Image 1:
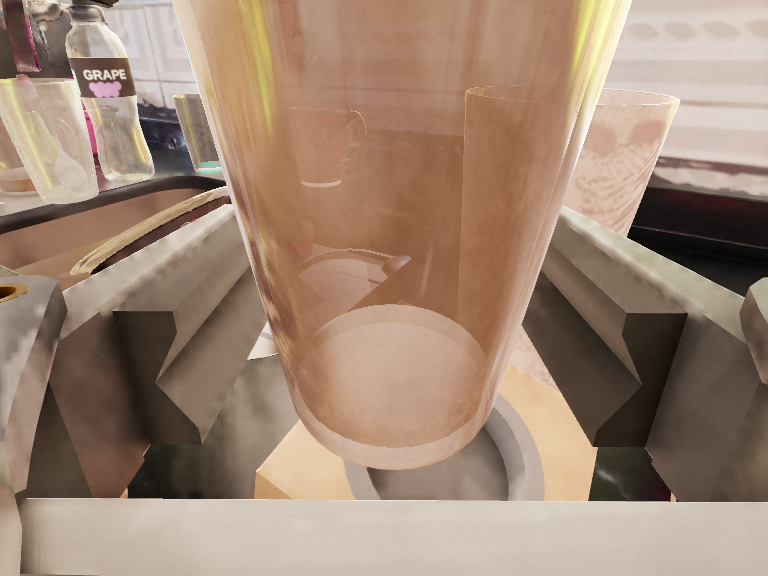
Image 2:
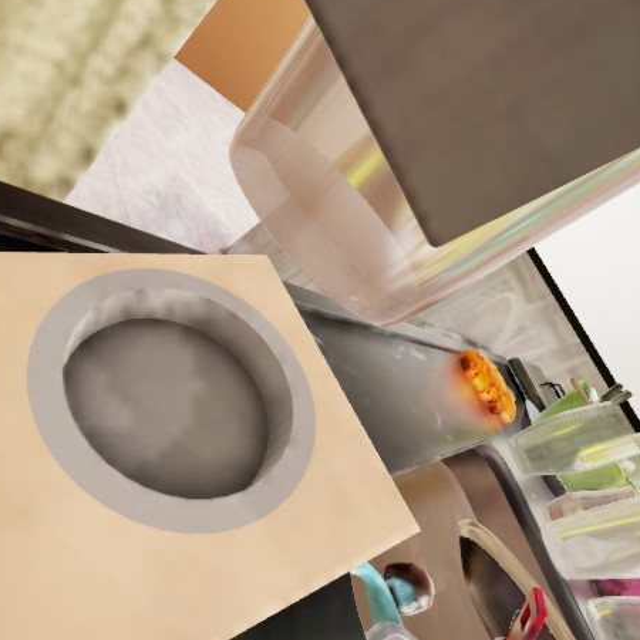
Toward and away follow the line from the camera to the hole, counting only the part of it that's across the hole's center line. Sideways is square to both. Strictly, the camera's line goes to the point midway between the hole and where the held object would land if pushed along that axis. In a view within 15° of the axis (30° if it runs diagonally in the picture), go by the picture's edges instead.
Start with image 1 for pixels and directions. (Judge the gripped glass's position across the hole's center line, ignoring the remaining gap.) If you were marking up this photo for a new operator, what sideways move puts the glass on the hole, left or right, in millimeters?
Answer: Right, 22.7 mm
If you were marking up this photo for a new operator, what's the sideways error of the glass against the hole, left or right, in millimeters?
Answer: Left, 22.7 mm
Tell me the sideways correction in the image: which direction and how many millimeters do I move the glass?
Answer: Right, 22.7 mm
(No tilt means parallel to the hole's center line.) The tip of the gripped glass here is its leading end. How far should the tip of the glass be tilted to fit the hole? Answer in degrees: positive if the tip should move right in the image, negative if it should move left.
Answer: -16°
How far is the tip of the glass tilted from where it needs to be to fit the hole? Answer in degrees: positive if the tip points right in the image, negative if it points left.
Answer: +16°
